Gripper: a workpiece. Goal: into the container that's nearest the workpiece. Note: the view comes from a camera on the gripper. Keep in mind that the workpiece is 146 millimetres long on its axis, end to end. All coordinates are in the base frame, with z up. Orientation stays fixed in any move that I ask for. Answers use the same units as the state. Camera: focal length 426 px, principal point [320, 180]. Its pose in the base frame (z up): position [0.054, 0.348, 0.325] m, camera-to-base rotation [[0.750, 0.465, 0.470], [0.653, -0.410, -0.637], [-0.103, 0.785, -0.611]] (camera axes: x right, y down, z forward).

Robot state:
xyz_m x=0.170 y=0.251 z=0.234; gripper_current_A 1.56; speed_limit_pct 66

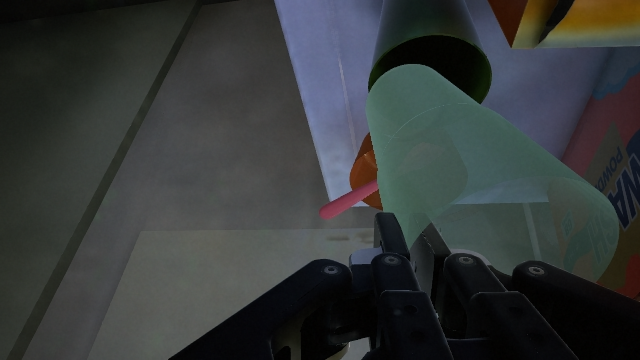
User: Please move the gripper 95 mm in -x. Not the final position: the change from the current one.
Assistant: x=-0.095 y=0.000 z=0.000
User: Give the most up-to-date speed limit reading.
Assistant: 66%
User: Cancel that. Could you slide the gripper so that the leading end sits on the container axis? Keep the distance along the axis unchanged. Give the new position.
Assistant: x=0.177 y=0.264 z=0.234
